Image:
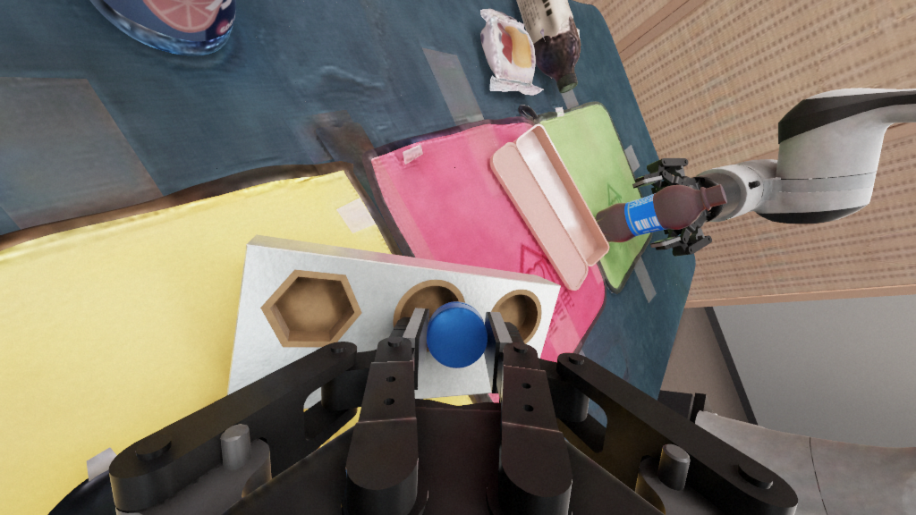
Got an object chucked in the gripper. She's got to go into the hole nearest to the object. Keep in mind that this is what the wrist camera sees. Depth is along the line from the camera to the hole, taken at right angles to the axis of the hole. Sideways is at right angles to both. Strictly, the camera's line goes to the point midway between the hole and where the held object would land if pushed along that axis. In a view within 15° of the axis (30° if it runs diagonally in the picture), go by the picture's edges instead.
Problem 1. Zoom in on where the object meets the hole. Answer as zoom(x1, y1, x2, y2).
zoom(390, 230, 540, 380)
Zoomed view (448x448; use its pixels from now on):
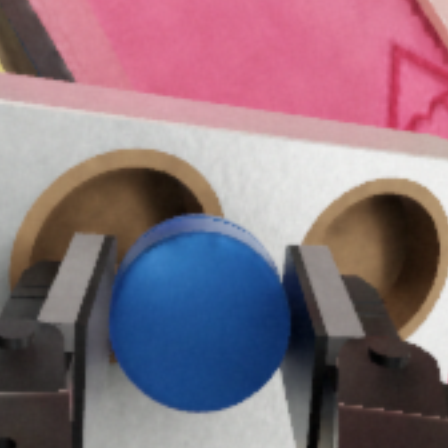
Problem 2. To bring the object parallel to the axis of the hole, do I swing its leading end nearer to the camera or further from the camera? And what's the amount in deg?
Nearer, 27 deg
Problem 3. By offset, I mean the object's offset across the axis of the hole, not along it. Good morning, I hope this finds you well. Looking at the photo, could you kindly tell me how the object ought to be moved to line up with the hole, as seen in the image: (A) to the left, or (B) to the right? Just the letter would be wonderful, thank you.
A
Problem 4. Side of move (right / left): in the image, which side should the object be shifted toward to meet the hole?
Left
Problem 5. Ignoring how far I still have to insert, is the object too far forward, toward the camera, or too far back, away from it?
It's too far back.
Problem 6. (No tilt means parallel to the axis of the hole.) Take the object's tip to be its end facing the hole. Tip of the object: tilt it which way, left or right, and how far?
10° to the left
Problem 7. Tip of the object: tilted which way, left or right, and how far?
10° to the right
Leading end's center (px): (198, 298)
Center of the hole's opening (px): (124, 258)
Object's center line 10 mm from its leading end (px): (198, 312)
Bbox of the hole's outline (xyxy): [29, 167, 209, 347]
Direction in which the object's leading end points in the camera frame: [-0.01, 0.01, 1.00]
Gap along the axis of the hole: 9 mm
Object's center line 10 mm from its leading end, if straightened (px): (223, 324)
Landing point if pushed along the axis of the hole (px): (177, 277)
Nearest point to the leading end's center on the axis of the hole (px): (142, 279)
